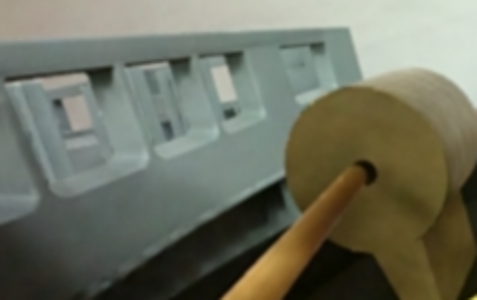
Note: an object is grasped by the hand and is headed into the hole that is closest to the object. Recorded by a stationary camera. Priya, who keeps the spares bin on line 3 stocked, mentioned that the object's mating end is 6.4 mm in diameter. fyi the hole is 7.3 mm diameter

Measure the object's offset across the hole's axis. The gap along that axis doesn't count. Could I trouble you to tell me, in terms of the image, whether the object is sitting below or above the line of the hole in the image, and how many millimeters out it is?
Above, 1.7 mm
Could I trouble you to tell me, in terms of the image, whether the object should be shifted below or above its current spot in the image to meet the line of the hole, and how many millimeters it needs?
Below, 1.7 mm
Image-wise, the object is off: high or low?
High
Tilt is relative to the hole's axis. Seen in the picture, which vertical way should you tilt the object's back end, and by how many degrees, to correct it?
Up, 2°
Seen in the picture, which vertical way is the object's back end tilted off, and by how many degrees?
Down, 2°
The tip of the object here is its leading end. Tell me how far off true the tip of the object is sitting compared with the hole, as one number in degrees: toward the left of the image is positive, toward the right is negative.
8°
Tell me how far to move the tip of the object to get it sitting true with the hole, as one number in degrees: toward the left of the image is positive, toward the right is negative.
-8°
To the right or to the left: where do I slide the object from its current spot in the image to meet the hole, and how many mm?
To the left, 1.1 mm
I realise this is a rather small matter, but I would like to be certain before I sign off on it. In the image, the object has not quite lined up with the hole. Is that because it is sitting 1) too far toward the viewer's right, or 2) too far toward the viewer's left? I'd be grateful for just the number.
1
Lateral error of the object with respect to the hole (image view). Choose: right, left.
Right
